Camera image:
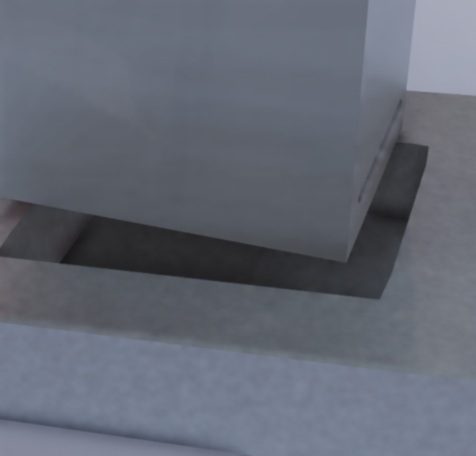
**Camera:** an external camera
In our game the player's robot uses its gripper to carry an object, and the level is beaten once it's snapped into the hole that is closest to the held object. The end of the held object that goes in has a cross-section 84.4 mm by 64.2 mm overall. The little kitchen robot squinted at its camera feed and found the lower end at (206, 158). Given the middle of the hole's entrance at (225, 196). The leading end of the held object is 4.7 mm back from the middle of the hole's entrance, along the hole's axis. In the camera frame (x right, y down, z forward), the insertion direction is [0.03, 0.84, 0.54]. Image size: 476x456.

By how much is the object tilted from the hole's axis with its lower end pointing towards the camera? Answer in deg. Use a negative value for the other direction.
-1
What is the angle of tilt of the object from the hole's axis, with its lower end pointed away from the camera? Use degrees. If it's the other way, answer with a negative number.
1
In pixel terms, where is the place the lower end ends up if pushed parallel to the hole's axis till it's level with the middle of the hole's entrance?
(208, 176)
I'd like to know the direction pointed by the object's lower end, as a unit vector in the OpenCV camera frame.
[-0.05, 0.84, 0.55]
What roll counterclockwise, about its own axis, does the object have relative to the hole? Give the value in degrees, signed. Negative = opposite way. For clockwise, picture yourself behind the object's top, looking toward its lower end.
-1
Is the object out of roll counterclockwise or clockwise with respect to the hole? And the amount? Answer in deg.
Clockwise, 1 degree
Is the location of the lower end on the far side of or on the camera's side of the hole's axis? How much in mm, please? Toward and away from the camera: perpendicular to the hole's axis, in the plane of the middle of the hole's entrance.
Far side, 10.5 mm
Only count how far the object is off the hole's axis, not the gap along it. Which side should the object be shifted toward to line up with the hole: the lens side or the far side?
the lens side
